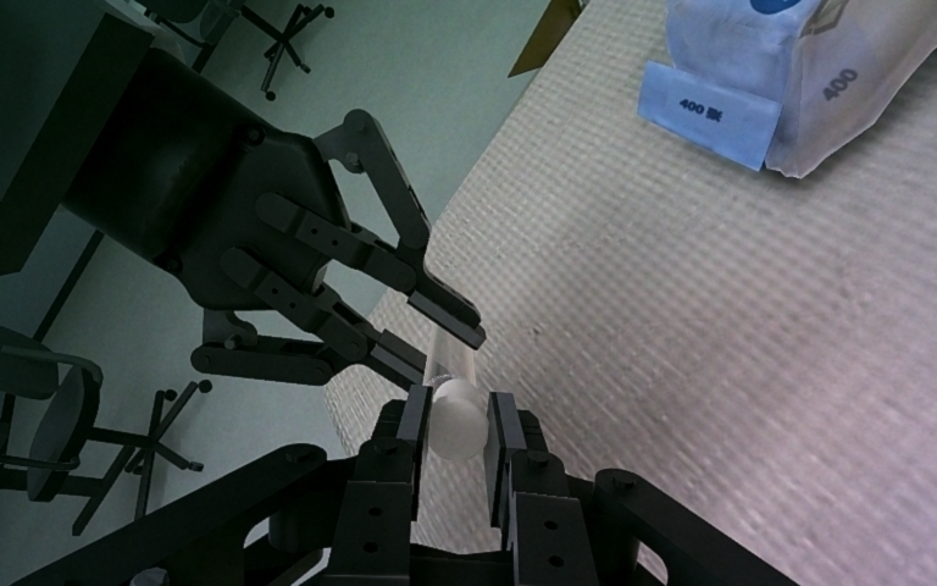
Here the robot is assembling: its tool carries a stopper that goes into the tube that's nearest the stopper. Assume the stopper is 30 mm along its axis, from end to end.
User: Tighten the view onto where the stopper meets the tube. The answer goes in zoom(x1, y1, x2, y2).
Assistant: zoom(380, 340, 510, 470)
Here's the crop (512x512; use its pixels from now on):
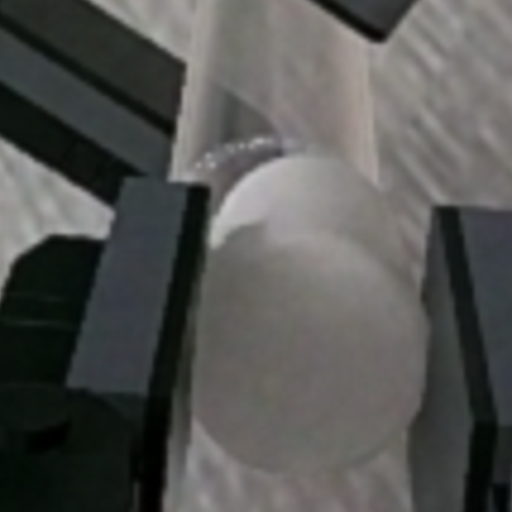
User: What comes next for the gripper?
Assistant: Tilt the stopper's back end 5° farther from the camera, pivoting on its leading end. Move the stopper 0.3 cm left and 0.1 cm farther from the camera. Then guide it straight in.
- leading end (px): (305, 241)
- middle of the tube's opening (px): (272, 245)
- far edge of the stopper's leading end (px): (303, 331)
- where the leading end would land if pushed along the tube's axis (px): (305, 236)
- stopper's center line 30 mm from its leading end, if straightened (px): (305, 396)
